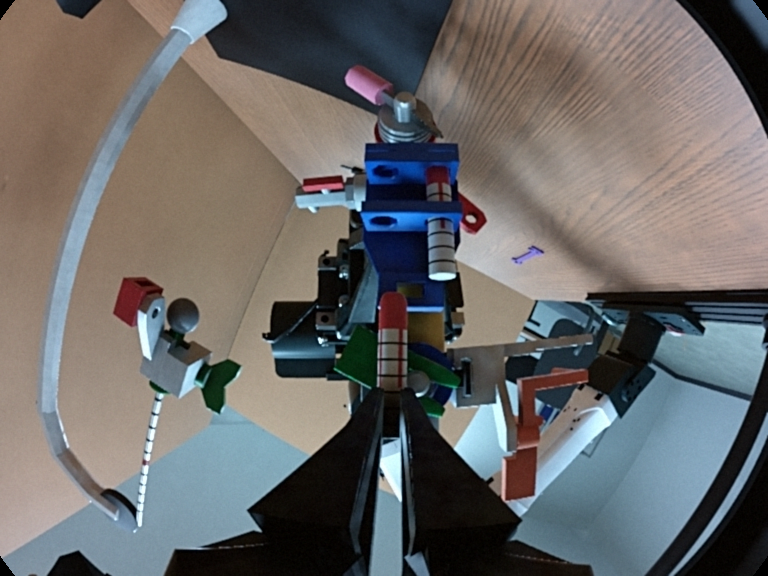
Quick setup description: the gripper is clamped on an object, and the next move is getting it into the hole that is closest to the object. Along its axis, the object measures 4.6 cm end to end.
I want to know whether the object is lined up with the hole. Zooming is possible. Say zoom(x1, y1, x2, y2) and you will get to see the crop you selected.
zoom(270, 190, 510, 430)
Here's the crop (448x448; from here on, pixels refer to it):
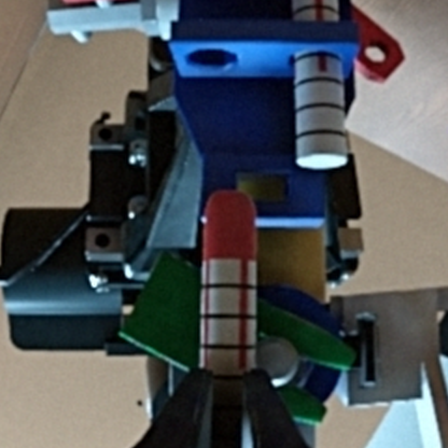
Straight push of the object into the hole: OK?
Not yet. Swing the object's back end 4 degrees farther from the camera, pivoting on its leading end. Move the object 3.7 mm left and 4.5 mm farther from the camera. Then slide it straight in.
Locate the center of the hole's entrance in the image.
(212, 59)
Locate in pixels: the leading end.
(230, 194)
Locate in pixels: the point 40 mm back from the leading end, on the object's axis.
(226, 425)
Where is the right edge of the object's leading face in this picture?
(252, 194)
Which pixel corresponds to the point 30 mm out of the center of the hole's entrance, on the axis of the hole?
(209, 213)
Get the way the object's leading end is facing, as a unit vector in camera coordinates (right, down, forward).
[0.02, -0.97, 0.26]
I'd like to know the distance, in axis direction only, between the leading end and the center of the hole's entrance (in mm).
27.2 mm
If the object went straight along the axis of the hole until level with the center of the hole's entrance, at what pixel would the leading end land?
(232, 50)
